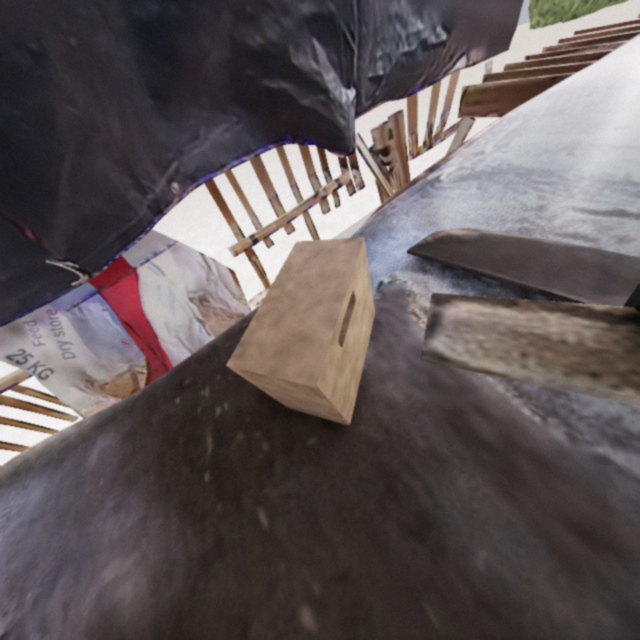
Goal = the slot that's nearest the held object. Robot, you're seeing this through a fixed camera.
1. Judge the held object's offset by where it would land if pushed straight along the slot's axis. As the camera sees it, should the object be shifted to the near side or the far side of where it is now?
the far side
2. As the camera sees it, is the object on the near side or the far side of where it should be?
the near side
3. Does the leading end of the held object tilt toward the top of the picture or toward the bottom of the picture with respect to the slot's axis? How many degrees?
3° up
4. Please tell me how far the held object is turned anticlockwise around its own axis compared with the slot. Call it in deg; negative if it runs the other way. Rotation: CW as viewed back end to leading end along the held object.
+3
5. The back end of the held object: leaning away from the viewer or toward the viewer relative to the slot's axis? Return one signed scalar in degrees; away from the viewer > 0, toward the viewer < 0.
-3
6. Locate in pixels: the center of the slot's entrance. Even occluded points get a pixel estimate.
(347, 317)
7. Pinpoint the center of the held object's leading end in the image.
(426, 324)
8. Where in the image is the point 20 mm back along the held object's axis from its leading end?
(511, 336)
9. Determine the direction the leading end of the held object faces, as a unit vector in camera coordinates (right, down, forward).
[-0.88, -0.14, 0.45]
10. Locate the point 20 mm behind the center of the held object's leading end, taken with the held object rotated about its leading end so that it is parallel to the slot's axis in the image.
(510, 332)
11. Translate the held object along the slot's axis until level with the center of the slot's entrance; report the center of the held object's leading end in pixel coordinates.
(343, 317)
